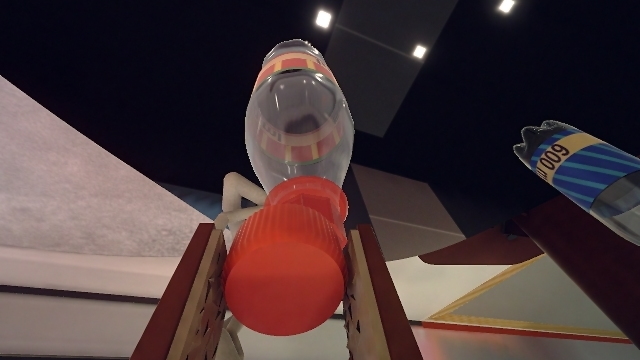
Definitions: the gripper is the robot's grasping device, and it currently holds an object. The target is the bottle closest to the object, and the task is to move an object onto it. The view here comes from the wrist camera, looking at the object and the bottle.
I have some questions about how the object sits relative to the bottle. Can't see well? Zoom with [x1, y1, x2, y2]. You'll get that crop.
[170, 100, 420, 350]
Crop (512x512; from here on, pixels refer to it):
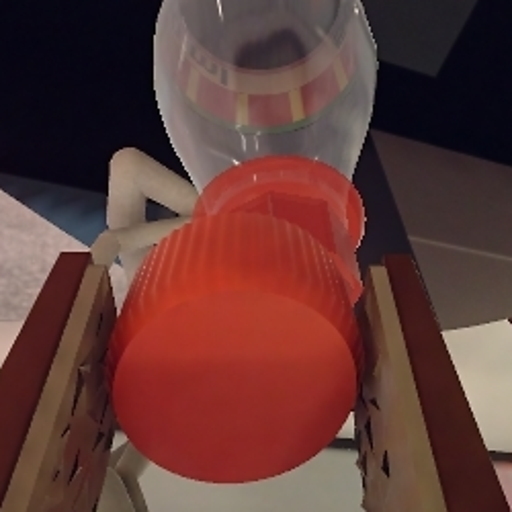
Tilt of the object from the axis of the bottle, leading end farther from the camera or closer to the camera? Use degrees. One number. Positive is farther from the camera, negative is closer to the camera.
16.8
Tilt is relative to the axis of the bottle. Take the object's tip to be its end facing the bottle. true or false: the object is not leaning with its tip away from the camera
false
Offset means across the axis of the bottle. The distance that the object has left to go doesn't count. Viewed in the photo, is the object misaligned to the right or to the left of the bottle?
Left
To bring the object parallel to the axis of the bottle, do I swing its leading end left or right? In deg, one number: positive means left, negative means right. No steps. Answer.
-0.6
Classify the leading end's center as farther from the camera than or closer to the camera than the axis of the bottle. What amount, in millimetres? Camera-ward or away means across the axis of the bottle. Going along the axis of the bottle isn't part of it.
Closer, 7 mm
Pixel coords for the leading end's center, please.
[239, 309]
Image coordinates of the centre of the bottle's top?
[285, 299]
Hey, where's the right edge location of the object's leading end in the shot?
[346, 302]
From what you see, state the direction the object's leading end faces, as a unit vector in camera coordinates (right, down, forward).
[-0.11, -0.33, 0.94]
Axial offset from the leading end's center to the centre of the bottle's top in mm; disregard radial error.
7 mm
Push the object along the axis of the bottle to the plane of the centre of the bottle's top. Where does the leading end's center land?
[239, 273]
